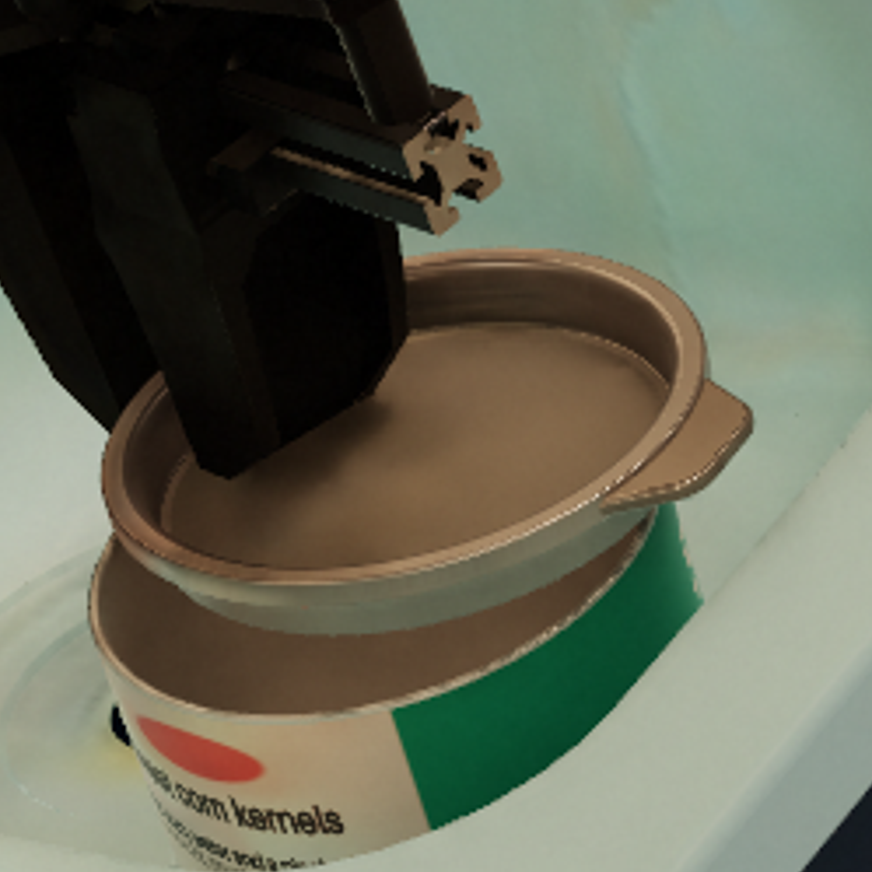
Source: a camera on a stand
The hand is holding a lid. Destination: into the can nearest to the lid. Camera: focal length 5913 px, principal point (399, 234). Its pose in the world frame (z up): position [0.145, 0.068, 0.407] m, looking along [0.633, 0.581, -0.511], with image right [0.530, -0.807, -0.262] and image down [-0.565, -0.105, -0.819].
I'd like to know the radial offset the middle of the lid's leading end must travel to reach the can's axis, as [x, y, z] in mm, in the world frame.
[-3.2, 5.5, 0.0]
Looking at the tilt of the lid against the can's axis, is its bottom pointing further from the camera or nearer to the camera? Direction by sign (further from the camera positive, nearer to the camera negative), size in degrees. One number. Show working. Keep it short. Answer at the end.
Bottom at (420, 481)
10 mm back along its center line: (397, 397)
If it were straight, that would be at (394, 401)
The difference has a component of 2.6 px further from the camera
At about 5.38 px/mm, that's 2.6 / 5.38 = 0.5 mm
Its upper end leans asin(0.5 / 10) = 3° that way, so its bottom points nearer to the camera
Final answer: -3
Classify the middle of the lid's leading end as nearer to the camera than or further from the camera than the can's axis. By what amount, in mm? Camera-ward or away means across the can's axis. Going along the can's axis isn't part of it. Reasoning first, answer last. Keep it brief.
Bottom at (420, 481), can at (372, 533)
Gap along the axis ≈ 5.0 mm
Pushed straight in, it lands at (433, 521)
Its miss has a component of 7.9 px nearer to the camera
Scale that way ≈ 5.48 px/mm
Offset = 7.9 / 5.48 = 1.4 mm
Final answer: nearer, 1.4 mm
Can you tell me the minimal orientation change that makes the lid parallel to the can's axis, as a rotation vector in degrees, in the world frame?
[0, -4, 0]
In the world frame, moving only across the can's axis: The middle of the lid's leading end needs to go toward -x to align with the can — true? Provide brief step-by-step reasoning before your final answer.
Move to the right ≈ -6.2 mm, along [0.69, -0.72, 0.00]
Move further from the camera ≈ 1.4 mm, along [0.72, 0.69, 0.00]
x: -6.2 × 0.69 + 1.4 × 0.72 = -3.3 mm
Final answer: yes
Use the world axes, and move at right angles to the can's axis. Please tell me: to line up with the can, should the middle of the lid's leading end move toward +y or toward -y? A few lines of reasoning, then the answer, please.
Move to the right ≈ -6.2 mm, along [0.69, -0.72, 0.00]
Move further from the camera ≈ 1.4 mm, along [0.72, 0.69, 0.00]
y: -6.2 × -0.72 + 1.4 × 0.69 = 5.4 mm
Final answer: +y
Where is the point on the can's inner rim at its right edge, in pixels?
(644, 443)
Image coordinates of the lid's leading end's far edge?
(377, 356)
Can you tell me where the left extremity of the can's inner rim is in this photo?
(99, 623)
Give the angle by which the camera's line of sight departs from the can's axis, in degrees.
57°
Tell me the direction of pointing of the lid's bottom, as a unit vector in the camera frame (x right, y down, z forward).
[0.23, 0.85, 0.47]
